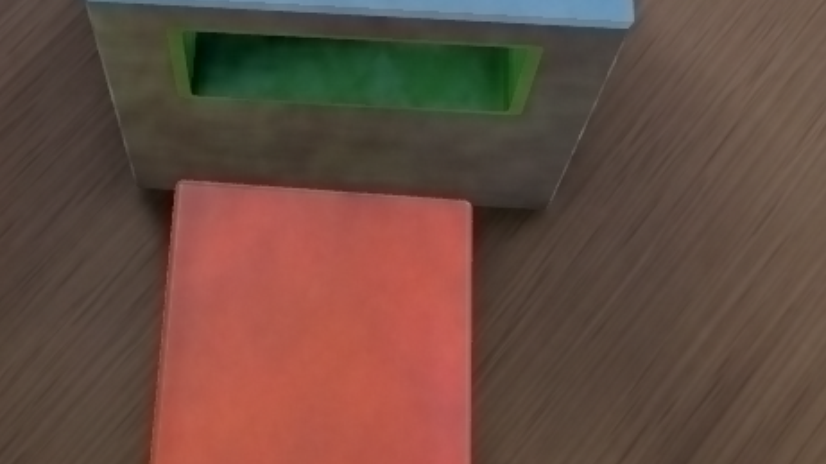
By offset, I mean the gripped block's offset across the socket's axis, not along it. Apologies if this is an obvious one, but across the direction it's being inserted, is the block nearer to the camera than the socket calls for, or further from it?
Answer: further
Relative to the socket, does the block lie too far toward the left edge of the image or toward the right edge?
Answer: It lies too far toward the left edge.
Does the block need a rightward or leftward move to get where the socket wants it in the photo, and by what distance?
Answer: Rightward, 2.6 mm
